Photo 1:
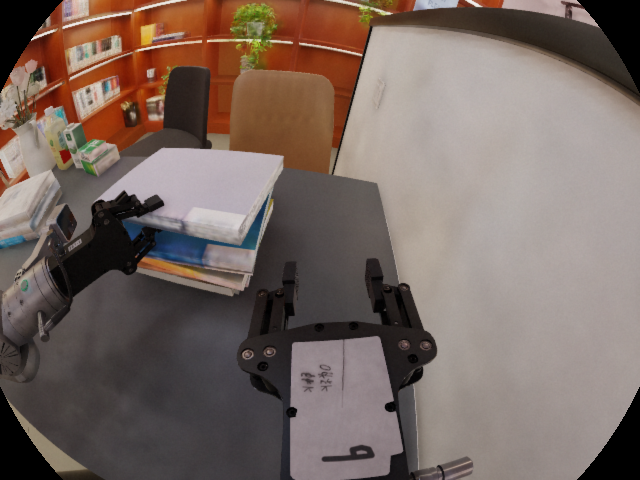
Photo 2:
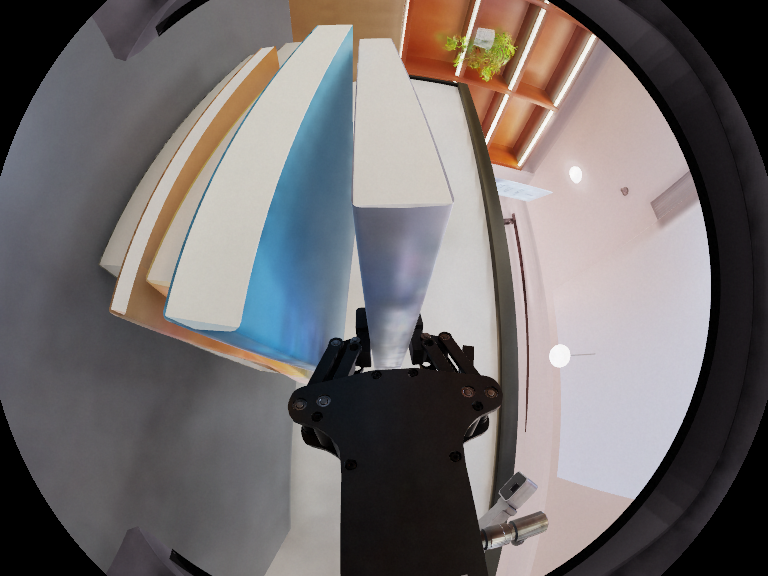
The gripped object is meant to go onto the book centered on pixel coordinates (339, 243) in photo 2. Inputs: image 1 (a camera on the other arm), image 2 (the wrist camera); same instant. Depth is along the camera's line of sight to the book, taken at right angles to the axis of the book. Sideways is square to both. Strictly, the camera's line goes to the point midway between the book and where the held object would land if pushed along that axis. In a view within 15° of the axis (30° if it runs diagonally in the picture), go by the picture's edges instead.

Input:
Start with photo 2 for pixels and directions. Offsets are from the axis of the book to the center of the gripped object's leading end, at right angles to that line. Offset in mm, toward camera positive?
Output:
-11 mm
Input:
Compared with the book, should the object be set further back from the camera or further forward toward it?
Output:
Further forward
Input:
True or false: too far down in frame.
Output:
False
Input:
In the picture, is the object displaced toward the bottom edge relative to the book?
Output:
No
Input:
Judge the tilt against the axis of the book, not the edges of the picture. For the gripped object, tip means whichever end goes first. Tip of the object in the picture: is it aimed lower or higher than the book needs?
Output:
lower
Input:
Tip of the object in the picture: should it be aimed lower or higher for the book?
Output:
higher
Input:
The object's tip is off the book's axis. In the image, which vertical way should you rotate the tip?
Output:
Up
